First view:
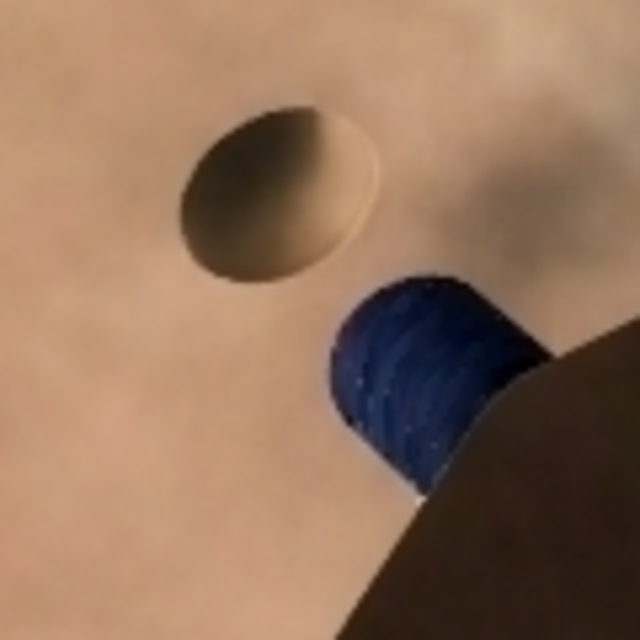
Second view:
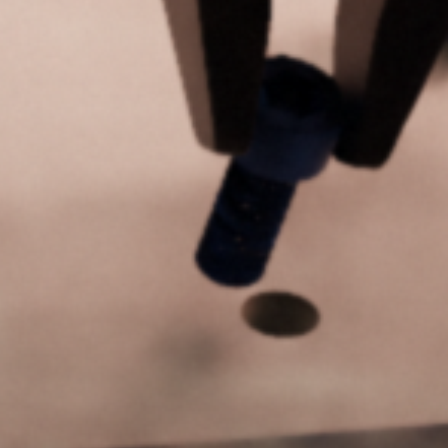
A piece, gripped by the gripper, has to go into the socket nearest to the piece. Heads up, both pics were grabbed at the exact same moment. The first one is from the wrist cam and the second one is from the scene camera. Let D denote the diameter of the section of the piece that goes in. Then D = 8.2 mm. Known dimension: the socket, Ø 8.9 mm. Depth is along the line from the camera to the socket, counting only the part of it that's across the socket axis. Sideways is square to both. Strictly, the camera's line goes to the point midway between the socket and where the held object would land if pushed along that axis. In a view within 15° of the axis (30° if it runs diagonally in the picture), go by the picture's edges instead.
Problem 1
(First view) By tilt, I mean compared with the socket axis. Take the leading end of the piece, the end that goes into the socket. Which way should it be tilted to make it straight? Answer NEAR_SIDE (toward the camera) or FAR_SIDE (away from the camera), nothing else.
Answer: NEAR_SIDE
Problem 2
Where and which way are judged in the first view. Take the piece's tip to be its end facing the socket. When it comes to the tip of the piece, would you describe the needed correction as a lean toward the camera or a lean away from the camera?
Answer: Toward
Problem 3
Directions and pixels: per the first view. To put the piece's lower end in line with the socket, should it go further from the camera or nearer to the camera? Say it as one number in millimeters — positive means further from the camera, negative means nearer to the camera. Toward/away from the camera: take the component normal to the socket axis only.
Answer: -6.5
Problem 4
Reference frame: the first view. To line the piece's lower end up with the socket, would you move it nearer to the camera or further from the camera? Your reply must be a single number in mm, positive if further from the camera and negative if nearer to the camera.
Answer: -6.5
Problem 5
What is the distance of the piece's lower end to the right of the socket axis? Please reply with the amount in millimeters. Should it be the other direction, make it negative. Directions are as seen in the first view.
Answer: 1.0
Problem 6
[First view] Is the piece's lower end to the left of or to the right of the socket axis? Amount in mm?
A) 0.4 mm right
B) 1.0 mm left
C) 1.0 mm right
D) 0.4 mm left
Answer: C
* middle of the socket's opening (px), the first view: (279, 198)
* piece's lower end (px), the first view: (410, 356)
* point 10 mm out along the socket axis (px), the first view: (362, 325)
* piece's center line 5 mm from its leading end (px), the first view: (456, 398)
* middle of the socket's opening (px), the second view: (279, 313)
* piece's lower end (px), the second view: (228, 265)
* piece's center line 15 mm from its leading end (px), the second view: (264, 174)
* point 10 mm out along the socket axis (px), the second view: (289, 242)
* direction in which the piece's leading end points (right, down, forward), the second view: [-0.31, 0.70, 0.64]
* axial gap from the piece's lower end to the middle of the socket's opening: 6.2 mm
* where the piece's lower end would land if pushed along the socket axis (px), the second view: (222, 309)
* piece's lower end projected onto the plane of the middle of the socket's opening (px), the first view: (358, 278)
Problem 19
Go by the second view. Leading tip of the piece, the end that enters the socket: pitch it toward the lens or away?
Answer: Toward the lens
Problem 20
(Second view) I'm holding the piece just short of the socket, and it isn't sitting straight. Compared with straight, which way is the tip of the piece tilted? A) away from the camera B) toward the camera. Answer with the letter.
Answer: A
